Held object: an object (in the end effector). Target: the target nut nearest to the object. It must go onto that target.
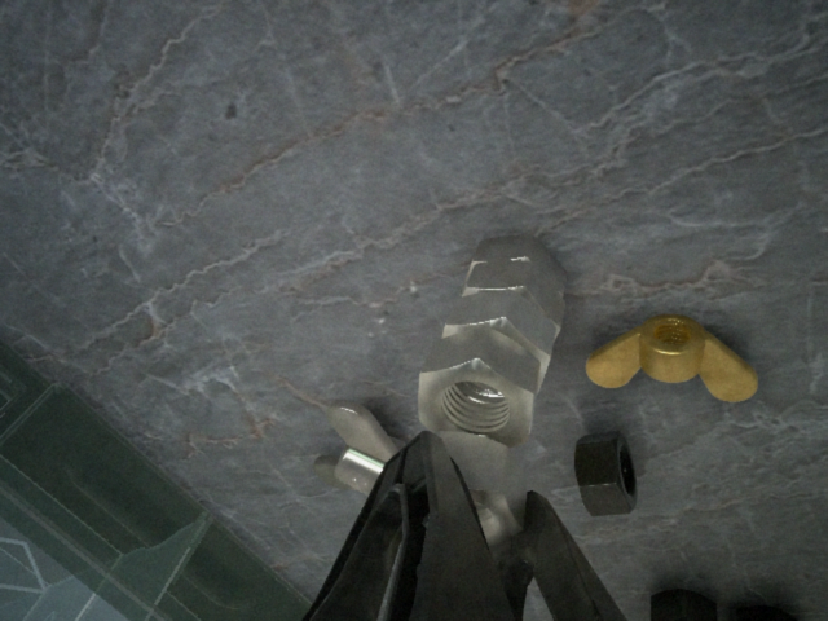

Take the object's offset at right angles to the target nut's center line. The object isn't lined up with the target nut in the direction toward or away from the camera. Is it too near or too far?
Too far
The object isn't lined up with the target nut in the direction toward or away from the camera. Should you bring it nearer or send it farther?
Nearer
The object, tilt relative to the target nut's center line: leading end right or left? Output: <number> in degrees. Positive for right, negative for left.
-5.0
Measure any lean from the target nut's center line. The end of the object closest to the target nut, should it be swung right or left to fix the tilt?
It should be swung right.
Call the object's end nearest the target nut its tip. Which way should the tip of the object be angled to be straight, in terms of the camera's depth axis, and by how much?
Away from the camera, 8.7°
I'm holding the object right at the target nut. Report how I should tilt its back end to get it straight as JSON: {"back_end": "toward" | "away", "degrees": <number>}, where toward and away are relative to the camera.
{"back_end": "toward", "degrees": 8.7}
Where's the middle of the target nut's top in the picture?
(473, 413)
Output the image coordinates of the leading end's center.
(465, 464)
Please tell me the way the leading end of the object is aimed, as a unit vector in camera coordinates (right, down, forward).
[0.19, -0.70, 0.69]
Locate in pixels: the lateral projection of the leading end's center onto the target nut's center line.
(470, 425)
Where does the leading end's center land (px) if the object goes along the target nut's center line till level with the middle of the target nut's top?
(469, 451)
